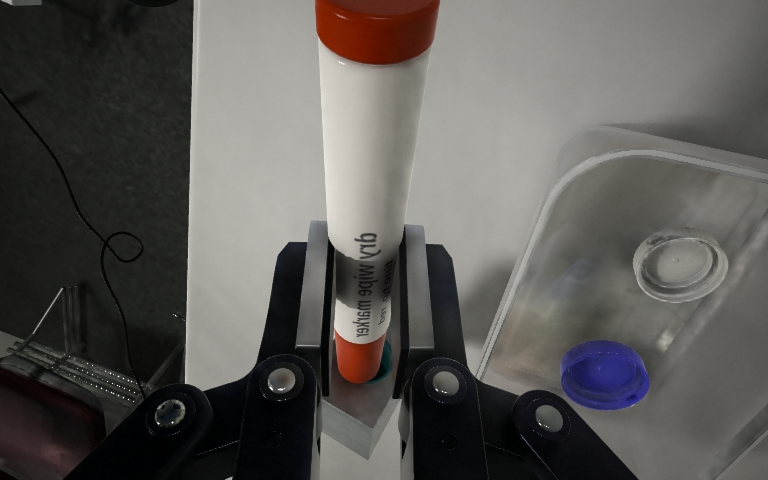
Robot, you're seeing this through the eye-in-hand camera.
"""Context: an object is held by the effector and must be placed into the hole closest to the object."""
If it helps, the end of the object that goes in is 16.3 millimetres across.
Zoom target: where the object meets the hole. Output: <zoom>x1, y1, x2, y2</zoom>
<zoom>260, 270, 420, 430</zoom>
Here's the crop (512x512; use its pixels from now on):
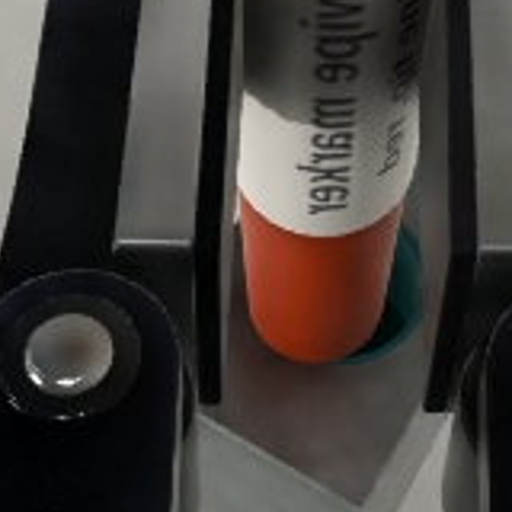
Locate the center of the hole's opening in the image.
[341, 279]
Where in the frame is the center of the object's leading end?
[316, 299]
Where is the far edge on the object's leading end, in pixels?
[320, 237]
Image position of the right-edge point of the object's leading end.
[383, 303]
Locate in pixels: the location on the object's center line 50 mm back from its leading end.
[327, 74]
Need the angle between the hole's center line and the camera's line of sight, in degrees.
23°
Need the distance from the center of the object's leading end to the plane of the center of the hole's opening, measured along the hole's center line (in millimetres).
1.6 mm
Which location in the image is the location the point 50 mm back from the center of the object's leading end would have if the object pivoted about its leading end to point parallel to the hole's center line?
[327, 76]
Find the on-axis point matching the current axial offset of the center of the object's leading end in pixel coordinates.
[341, 273]
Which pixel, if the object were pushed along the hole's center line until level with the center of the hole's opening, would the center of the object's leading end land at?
[315, 305]
